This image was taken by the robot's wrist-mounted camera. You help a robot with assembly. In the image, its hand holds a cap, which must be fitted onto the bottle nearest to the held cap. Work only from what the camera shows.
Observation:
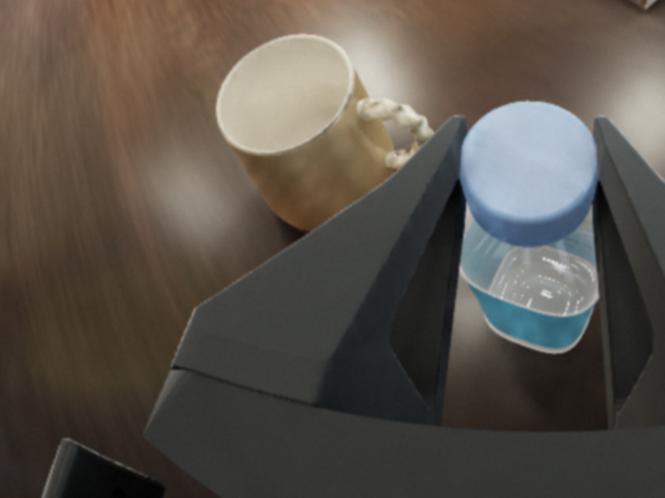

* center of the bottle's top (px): (541, 144)
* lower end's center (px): (529, 187)
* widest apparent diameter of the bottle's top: 103 px
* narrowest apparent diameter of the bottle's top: 86 px
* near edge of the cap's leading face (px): (530, 248)
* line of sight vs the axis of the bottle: 33°
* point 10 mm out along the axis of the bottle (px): (540, 121)
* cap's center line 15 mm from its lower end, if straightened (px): (528, 154)
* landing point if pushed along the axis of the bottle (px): (530, 192)
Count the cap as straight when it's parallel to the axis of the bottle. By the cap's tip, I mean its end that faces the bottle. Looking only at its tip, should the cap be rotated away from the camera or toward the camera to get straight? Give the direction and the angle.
Toward the camera, 4°
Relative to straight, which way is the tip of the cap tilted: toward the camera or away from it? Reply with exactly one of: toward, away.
away
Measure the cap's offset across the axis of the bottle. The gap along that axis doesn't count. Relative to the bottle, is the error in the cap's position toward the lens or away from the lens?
Toward the lens
